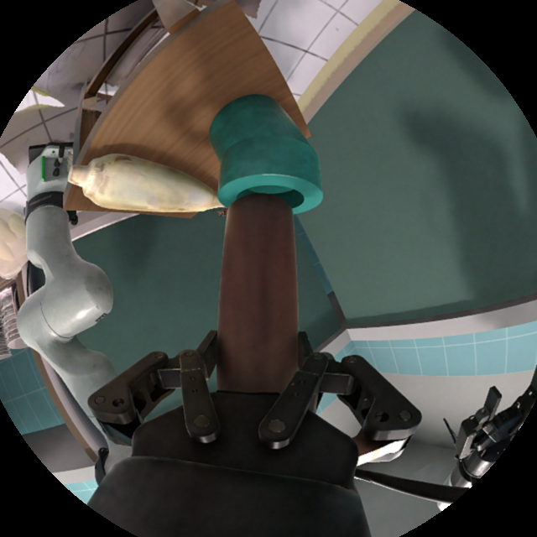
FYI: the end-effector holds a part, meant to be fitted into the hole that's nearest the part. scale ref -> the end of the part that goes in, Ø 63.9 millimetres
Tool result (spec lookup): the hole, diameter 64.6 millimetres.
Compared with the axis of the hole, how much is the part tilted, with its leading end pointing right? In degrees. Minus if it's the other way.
0
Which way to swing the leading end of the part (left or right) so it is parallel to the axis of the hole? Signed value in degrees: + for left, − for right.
0
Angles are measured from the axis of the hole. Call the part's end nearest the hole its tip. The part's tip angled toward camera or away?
away
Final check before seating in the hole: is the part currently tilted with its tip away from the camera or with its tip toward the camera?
It is tilted with its tip 17° away from the camera.
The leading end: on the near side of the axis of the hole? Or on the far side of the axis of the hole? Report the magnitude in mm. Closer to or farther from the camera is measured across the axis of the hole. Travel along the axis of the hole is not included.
Hard to tell from this view: probably between 2.0 mm to the far side and 13.0 mm to the far side. A closer look or another angle would help.
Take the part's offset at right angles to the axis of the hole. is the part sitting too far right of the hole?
no
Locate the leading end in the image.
(260,213)
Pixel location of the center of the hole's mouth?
(270,200)
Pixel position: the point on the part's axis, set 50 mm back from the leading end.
(259,260)
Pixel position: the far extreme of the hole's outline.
(269,211)
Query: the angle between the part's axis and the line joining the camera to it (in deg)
54°
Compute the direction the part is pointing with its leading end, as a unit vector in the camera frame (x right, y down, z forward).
[0.00, -0.94, 0.35]
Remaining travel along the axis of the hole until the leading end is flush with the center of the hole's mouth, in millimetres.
10.3 mm
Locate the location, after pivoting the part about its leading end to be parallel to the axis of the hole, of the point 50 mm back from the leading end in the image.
(259,264)
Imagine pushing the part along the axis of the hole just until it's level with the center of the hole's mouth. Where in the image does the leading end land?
(260,203)
